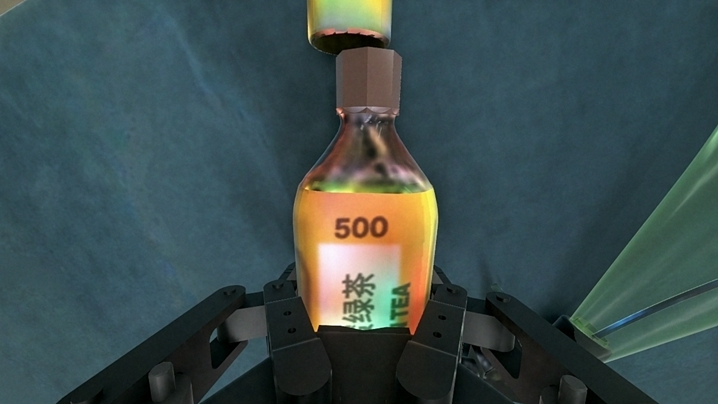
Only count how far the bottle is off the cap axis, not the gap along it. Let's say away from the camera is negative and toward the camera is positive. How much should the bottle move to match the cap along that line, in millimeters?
+2.1 mm

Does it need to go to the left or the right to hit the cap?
left
